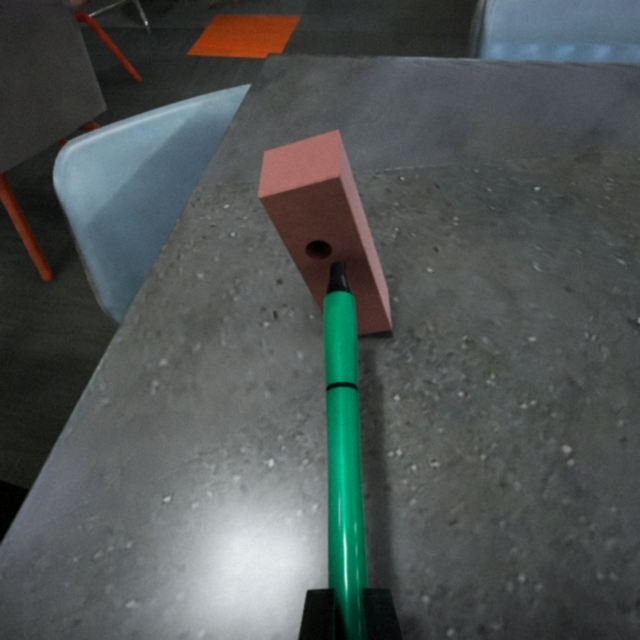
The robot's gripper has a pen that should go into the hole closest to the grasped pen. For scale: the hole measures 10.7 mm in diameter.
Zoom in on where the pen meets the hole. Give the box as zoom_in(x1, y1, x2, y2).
zoom_in(300, 210, 430, 340)
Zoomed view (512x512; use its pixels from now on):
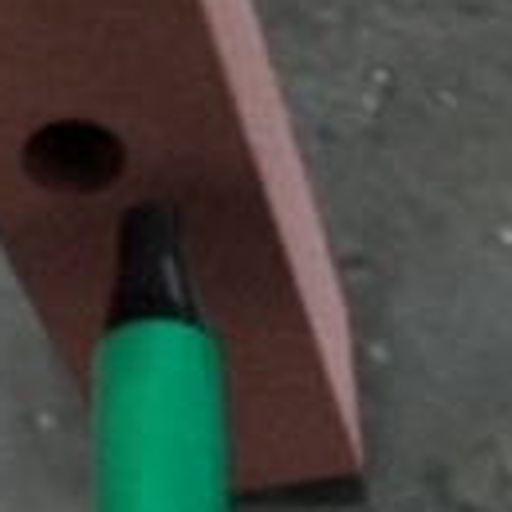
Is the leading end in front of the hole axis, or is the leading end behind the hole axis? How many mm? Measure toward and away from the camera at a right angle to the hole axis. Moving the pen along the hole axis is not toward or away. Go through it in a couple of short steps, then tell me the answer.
Leading end at (150, 217), hole at (73, 158)
Gap along the axis ≈ 5.4 mm
Pushed straight in, it lands at (149, 178)
Its miss has a component of 20.2 px away from the viewer
Scale that way ≈ 6.96 px/mm
Offset = 20.2 / 6.96 = 2.9 mm
Final answer: 2.9 mm behind
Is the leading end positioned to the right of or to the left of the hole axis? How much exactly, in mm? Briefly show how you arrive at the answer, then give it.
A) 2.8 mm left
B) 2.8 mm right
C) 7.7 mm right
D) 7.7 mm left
Leading end at (150, 217), hole at (73, 158)
Gap along the axis ≈ 5.4 mm
Pushed straight in, it lands at (149, 178)
Its miss has a component of 76.2 px to the right
Scale that way ≈ 9.87 px/mm
Offset = 76.2 / 9.87 = 7.7 mm
Final answer: C
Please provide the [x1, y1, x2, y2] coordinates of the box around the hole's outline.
[20, 119, 126, 195]
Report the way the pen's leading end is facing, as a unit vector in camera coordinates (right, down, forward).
[0.00, -0.83, 0.56]
